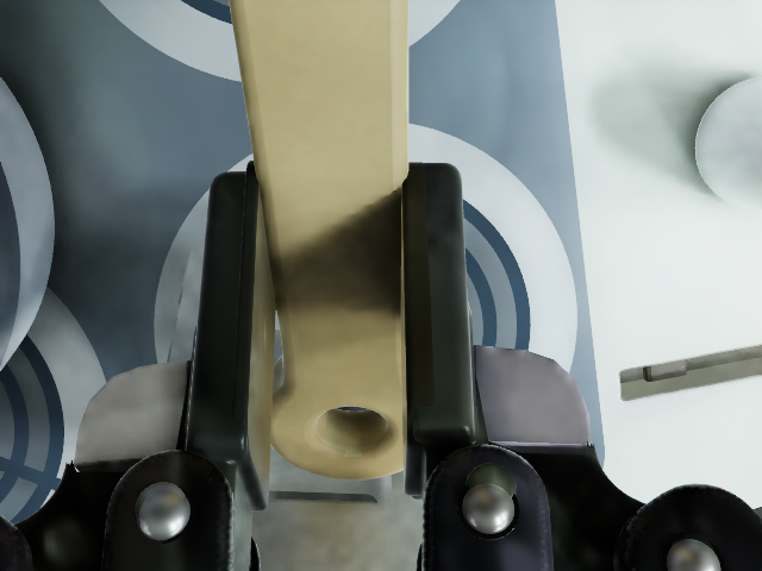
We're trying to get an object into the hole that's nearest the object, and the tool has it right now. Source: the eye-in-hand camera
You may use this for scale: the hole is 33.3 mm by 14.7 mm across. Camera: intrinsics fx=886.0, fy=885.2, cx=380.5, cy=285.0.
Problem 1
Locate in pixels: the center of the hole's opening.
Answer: (295, 463)

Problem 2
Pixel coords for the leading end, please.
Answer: (356, 460)

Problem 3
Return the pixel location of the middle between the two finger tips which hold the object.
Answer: (338, 213)

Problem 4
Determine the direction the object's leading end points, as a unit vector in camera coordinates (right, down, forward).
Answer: [0.03, 0.72, 0.69]

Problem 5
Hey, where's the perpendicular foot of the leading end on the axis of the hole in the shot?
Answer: (295, 459)

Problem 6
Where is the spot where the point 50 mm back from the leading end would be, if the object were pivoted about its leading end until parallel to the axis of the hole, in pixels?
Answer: (386, 243)

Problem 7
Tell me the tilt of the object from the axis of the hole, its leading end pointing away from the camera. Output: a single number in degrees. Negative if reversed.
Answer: 0.6

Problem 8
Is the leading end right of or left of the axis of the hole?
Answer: right

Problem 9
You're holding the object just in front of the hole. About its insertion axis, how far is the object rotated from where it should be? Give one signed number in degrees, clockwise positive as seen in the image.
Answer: +1.6°

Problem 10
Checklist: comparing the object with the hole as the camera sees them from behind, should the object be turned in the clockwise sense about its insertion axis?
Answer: No

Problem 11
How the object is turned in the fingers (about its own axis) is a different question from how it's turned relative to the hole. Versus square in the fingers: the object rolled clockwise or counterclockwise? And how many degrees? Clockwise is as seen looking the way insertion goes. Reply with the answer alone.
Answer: clockwise, 0.7°

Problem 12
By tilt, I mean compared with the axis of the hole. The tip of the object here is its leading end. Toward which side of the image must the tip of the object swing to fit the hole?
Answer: Left

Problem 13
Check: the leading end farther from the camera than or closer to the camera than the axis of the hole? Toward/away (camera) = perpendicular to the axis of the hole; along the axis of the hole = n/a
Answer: farther

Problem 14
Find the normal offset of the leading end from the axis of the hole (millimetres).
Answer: 10.5 mm
